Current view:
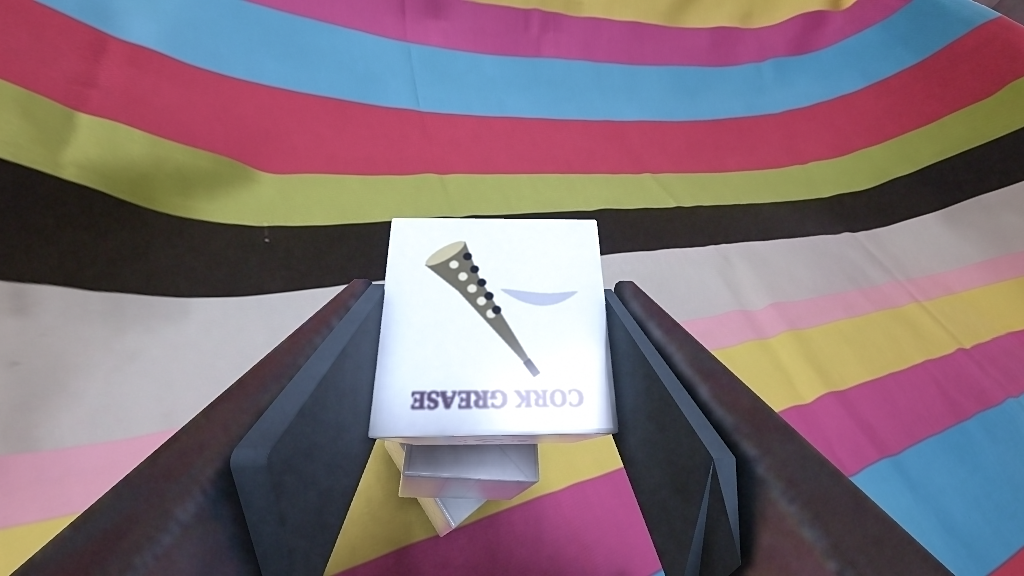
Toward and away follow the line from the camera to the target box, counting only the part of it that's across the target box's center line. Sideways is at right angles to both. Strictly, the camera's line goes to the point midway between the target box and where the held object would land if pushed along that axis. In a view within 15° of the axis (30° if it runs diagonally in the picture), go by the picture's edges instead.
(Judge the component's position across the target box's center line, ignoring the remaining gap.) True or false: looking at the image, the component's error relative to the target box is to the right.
False

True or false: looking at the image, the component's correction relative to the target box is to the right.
True

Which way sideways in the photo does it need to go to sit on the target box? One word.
right

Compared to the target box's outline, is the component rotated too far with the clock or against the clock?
against

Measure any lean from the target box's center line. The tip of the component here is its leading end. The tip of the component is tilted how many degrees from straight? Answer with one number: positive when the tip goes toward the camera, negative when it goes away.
-17°

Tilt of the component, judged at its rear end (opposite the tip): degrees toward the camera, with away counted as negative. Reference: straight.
17°

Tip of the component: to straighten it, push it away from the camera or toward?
Toward

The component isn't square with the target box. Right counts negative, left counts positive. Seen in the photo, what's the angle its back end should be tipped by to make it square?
-6°
